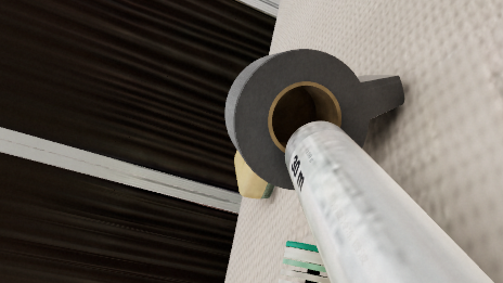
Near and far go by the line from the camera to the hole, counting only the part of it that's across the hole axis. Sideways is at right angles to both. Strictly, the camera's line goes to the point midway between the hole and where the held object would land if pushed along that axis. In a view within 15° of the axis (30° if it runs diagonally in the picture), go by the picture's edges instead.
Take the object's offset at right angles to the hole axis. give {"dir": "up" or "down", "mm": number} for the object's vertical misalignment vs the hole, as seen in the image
{"dir": "down", "mm": 13.1}
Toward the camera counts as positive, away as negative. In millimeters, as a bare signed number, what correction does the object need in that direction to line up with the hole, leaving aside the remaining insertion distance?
12.5
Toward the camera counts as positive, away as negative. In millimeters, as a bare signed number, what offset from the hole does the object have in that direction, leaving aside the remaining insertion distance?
-12.5
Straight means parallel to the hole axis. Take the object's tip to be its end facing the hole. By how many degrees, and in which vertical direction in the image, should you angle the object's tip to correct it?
11° down
